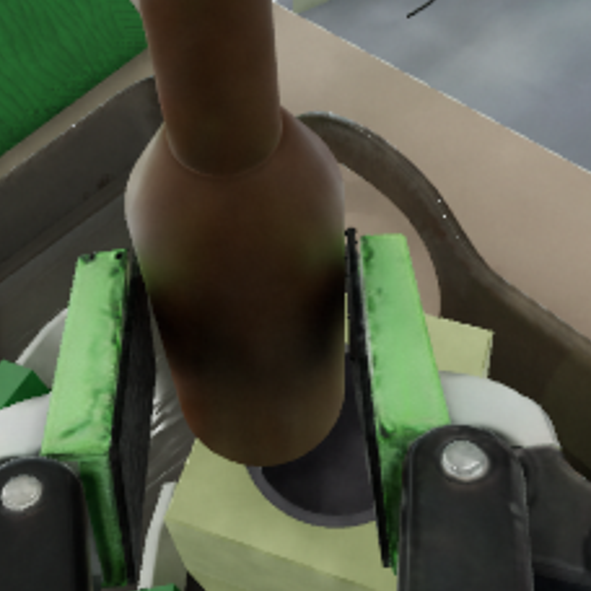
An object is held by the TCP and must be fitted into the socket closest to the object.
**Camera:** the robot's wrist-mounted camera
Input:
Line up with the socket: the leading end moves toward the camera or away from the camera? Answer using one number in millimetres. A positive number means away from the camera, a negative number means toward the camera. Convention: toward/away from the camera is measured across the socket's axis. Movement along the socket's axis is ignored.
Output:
+0.5
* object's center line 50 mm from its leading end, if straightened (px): [225, 215]
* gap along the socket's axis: 23.5 mm
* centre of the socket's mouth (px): [334, 429]
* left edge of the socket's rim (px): [251, 443]

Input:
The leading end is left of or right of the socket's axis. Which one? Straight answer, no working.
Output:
left

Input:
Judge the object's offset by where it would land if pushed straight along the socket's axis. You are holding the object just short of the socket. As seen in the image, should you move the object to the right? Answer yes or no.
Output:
Yes
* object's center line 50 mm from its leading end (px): [238, 227]

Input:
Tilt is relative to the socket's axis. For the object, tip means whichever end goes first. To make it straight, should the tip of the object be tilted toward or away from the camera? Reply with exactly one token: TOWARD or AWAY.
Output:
TOWARD

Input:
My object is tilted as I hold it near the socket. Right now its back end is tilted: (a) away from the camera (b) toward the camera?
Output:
b
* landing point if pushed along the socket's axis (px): [273, 442]

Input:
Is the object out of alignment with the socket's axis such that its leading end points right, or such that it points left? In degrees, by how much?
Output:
left, 1.8°
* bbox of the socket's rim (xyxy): [250, 352, 420, 515]
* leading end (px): [261, 384]
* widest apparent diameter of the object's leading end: 166 px
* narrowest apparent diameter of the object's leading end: 157 px
